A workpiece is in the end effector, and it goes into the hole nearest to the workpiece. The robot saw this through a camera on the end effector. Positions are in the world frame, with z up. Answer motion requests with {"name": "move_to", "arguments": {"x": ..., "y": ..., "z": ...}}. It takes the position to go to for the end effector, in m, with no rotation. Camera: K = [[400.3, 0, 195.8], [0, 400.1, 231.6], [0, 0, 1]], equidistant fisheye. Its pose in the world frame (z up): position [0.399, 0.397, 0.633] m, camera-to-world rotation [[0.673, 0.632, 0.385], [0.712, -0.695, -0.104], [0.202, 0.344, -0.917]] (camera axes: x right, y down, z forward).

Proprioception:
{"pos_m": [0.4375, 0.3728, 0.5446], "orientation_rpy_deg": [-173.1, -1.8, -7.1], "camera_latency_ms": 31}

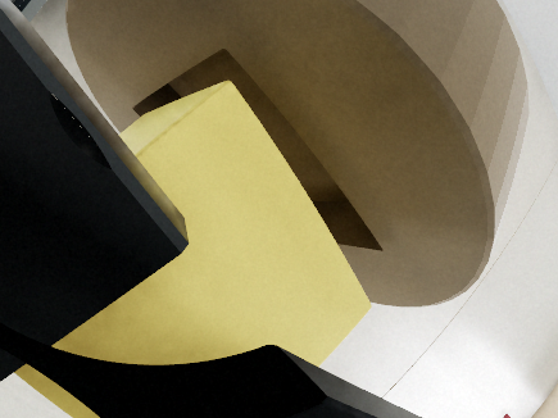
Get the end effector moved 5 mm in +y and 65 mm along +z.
{"name": "move_to", "arguments": {"x": 0.4375, "y": 0.3778, "z": 0.6096}}

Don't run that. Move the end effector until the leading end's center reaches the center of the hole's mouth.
{"name": "move_to", "arguments": {"x": 0.4343, "y": 0.3776, "z": 0.5378}}
